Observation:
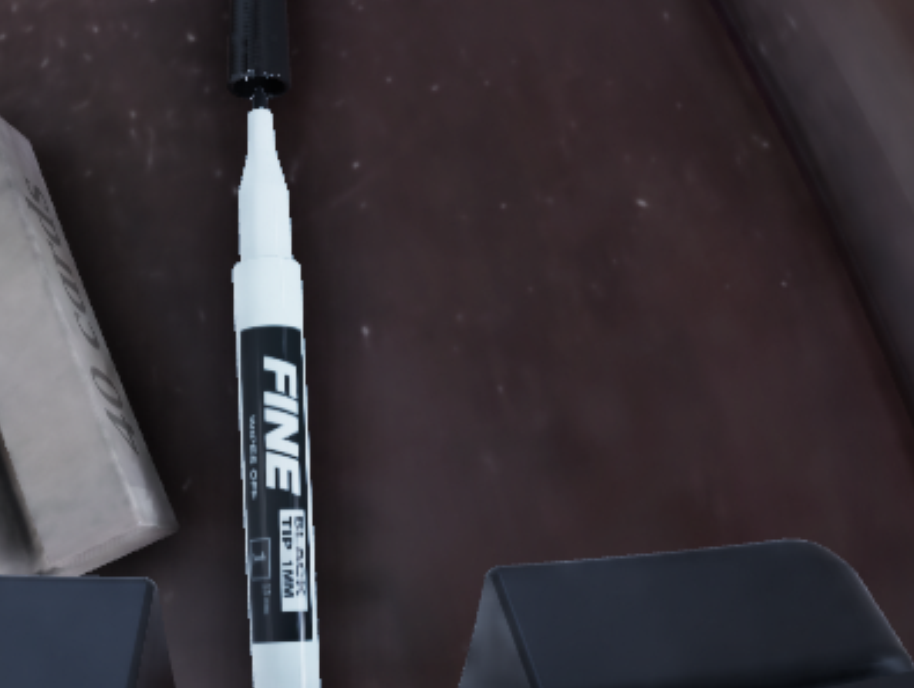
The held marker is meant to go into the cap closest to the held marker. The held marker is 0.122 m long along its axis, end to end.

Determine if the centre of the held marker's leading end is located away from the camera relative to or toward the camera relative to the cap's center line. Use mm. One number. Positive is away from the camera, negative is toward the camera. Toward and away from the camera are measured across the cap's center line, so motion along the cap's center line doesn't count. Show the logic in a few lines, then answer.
Leading end at [258, 86], cap at [258, 88]
Gap along the axis ≈ 0.6 mm
Pushed straight in, it lands at [258, 83]
Its miss has a component of 4.5 px toward the camera
Scale that way ≈ 2.38 px/mm
Offset = 4.5 / 2.38 = 1.9 mm
So: -1.9
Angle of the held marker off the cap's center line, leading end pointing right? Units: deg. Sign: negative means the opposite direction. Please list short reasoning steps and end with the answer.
Leading end at [258, 86]
50 mm back along its center line: [271, 367]
If it were straight, that would be at [263, 372]
The difference has a component of 7.8 px right
At about 6.3 px/mm, that's 7.8 / 6.3 = 1.2 mm
Its back end leans asin(1.2 / 50) = 1° that way, so its leading end points left
So: -1
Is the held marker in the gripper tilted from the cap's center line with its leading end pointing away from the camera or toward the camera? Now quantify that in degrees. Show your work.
Leading end at [258, 86]
50 mm back along its center line: [271, 367]
If it were straight, that would be at [263, 372]
The difference has a component of 4.0 px toward the camera
At about 1.07 px/mm, that's 4.0 / 1.07 = 3.7 mm
Its back end leans asin(3.7 / 50) = 4° that way, so its leading end points away from the camera
So: Away, 4°
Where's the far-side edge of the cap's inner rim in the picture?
[258, 98]
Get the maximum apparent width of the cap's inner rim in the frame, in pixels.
51 px
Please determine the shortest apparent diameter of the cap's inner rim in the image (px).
21 px
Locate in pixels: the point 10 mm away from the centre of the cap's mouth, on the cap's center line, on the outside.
[259, 140]
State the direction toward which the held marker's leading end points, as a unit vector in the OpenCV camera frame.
[-0.05, -0.93, 0.35]
